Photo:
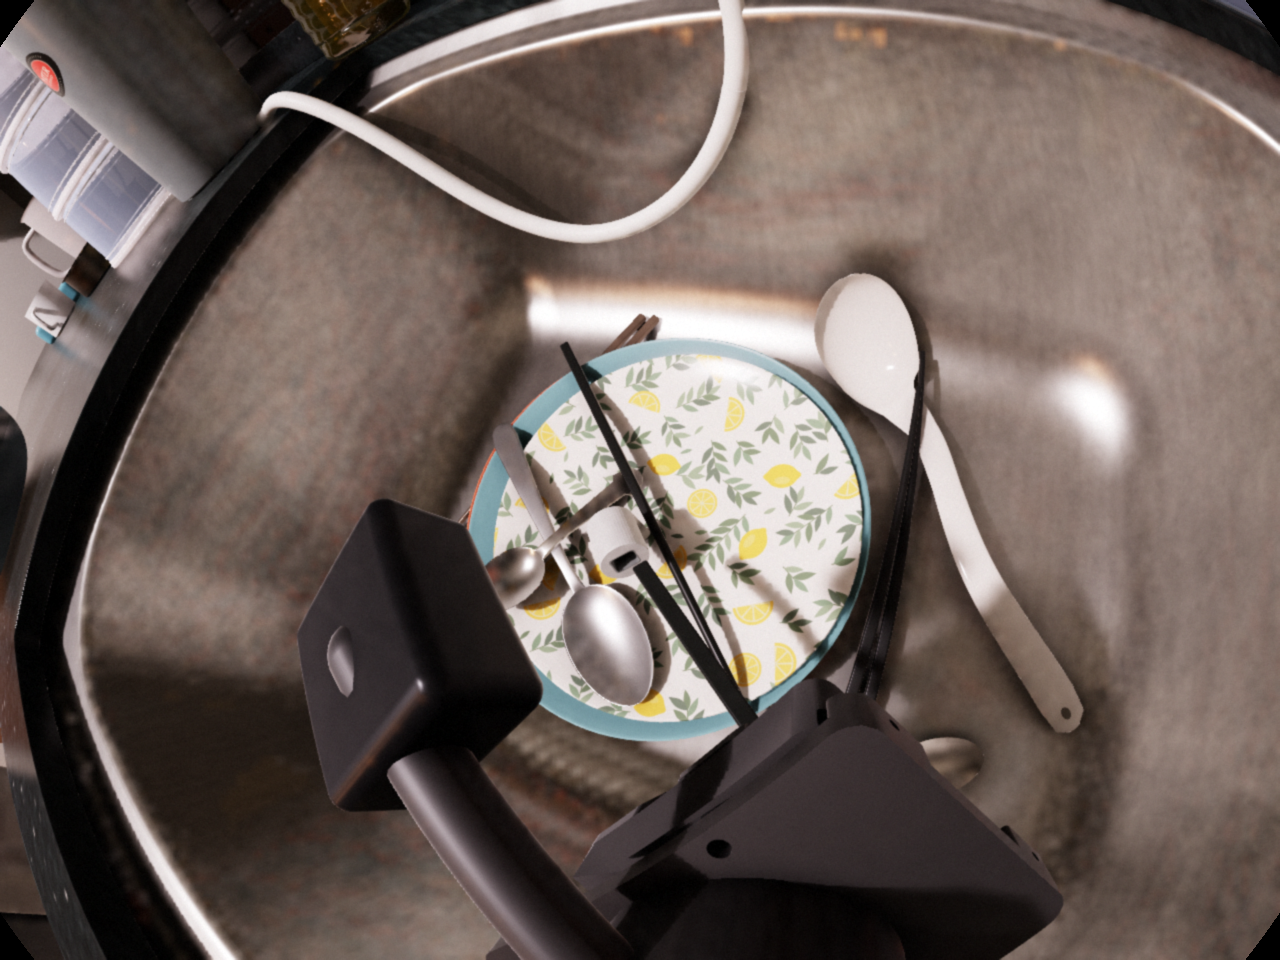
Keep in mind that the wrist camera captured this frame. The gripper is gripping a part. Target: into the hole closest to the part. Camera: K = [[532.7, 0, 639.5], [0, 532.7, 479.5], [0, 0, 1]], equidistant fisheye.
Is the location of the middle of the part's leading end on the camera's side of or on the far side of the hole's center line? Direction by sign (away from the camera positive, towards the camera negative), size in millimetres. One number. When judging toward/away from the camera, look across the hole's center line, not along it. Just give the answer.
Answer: -9.7
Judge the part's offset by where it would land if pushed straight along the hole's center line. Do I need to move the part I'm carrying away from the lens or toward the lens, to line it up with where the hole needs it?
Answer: I need to move it away from the lens.
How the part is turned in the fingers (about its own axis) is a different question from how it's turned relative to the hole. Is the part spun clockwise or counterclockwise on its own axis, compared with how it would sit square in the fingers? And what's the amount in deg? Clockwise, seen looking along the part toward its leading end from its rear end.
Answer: 27° clockwise
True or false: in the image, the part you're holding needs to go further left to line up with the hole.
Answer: True
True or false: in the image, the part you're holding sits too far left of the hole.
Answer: False
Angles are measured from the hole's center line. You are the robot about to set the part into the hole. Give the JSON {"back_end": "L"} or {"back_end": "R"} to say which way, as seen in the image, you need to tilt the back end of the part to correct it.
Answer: {"back_end": "L"}
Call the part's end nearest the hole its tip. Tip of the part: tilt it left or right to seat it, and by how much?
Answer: Right by 9°
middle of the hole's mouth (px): (625, 561)
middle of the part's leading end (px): (640, 566)
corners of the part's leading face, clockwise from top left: (631, 567), (645, 558), (649, 565), (634, 574)
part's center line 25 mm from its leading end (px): (669, 608)
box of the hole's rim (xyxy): [609, 550, 640, 572]
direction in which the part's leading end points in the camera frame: [-0.45, -0.55, 0.70]
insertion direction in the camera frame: [-0.31, -0.63, 0.71]
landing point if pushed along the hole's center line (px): (630, 544)
